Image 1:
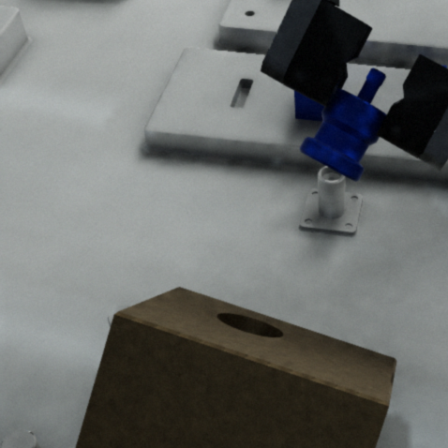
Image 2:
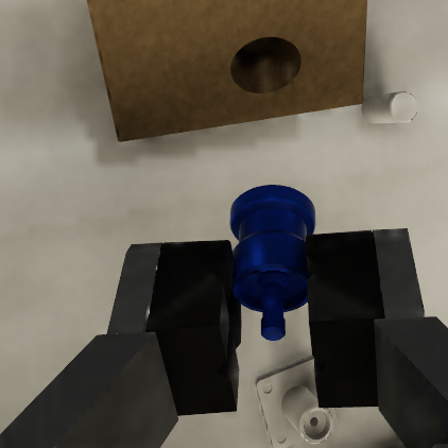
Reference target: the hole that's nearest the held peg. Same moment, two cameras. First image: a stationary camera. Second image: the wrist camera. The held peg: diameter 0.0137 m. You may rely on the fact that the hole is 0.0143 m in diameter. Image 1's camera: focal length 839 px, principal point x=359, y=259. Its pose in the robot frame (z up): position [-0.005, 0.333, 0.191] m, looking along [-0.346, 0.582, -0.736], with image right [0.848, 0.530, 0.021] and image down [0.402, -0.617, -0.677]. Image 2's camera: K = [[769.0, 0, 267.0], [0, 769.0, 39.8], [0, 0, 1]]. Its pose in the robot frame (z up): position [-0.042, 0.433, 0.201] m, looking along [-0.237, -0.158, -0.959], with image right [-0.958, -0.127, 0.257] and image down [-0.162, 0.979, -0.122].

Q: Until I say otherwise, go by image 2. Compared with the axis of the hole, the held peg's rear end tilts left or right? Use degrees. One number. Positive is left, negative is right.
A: 11

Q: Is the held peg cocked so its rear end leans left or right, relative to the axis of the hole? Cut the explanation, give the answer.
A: left

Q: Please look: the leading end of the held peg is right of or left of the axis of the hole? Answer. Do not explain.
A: left

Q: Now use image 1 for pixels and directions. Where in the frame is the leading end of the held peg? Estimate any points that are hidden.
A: x=328, y=166

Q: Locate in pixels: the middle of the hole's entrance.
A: x=250, y=325

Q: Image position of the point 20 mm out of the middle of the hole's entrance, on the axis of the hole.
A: x=278, y=233

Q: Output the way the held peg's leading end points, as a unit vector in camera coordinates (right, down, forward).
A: [-0.48, 0.87, 0.08]

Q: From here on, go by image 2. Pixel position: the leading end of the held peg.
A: x=272, y=210

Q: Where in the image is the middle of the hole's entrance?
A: x=266, y=66

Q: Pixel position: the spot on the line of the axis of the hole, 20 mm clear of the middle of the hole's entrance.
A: x=286, y=135

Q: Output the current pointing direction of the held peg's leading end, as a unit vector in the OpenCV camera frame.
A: [0.00, -0.63, 0.77]

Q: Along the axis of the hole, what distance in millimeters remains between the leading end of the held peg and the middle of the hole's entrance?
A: 36.0 mm

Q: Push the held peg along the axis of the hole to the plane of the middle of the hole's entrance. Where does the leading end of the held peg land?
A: x=238, y=71

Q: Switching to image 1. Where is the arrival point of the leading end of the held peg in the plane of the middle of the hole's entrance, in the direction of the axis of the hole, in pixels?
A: x=276, y=333

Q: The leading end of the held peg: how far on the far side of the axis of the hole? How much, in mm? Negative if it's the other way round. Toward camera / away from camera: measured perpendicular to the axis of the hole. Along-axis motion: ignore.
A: -0.5
